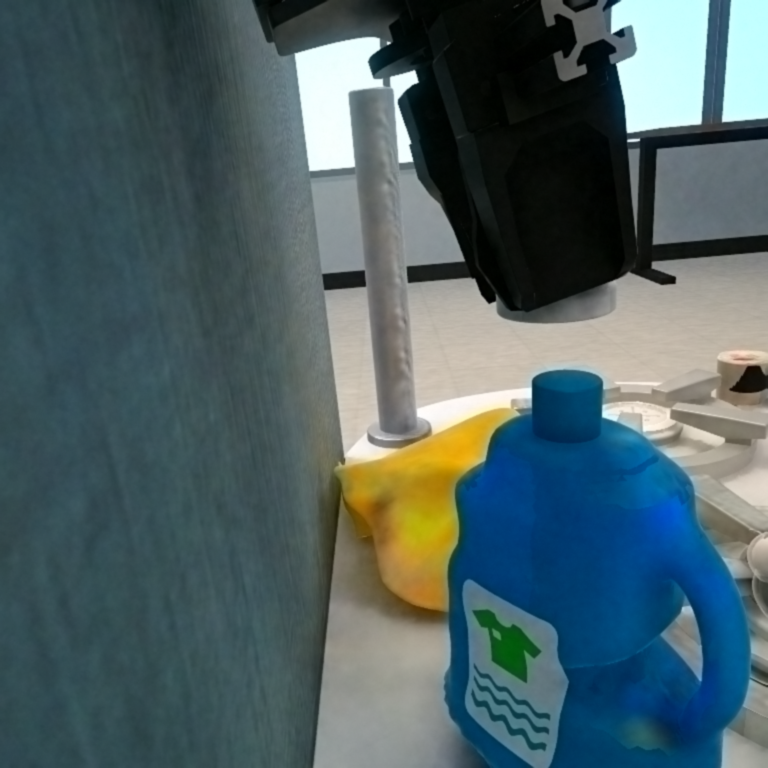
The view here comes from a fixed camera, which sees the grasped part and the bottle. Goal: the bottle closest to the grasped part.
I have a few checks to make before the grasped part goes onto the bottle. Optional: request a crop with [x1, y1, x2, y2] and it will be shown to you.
[470, 260, 680, 470]
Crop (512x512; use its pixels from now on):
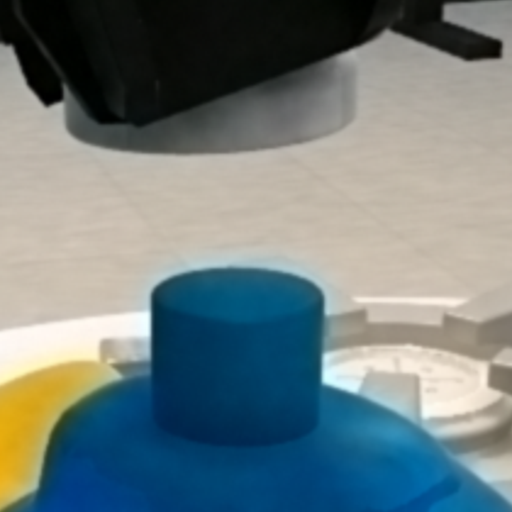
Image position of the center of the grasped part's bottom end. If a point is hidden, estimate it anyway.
[207, 122]
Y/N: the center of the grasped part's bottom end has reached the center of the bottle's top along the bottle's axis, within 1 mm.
No
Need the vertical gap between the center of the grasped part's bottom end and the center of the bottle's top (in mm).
16.0 mm
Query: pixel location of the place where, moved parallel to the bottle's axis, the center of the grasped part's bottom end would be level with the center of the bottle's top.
[208, 294]
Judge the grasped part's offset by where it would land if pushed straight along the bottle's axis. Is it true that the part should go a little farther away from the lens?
Yes
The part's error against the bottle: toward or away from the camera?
Toward
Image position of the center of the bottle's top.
[236, 290]
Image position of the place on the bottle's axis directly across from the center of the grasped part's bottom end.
[236, 119]
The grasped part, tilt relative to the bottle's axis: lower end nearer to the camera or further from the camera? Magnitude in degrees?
0°
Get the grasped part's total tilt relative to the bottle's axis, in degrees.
1°
